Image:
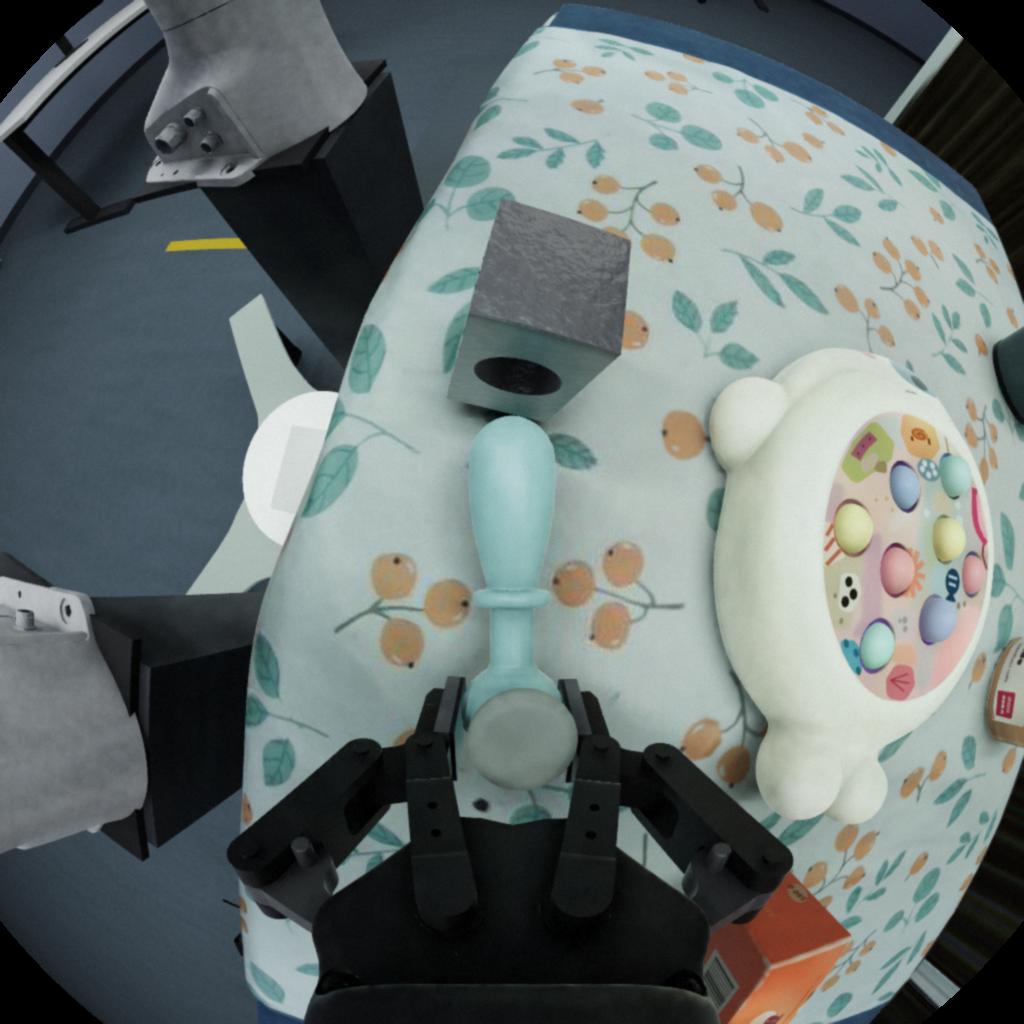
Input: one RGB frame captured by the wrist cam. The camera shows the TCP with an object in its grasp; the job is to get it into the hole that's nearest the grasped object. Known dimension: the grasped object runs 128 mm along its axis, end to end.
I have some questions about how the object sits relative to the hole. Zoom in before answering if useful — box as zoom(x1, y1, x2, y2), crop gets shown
zoom(290, 290, 730, 730)
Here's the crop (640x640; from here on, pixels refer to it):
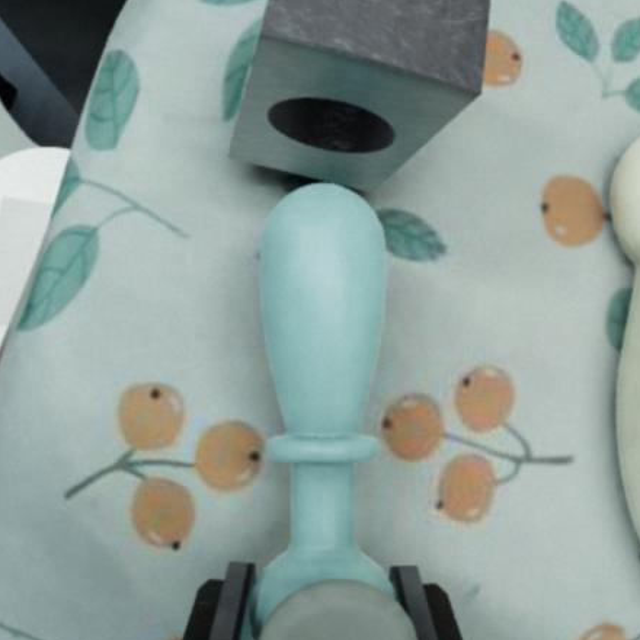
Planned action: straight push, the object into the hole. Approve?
Not yet. Swing the object's tail end 10° to the left, pivoting on its leading end. Shift the object 0.9 mm to the left and 8.7 mm nearer to the camera. Then push it straight in.
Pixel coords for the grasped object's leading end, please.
(323, 185)
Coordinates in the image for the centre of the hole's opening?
(331, 127)
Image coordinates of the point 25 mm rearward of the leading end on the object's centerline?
(322, 279)
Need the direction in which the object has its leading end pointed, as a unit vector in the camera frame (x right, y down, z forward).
[0.01, -0.99, 0.13]
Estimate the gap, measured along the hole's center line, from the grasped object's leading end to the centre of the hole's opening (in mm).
13.1
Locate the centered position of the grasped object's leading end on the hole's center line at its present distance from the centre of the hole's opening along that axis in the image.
(321, 174)
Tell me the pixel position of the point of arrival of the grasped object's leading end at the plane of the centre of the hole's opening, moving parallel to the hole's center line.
(332, 140)
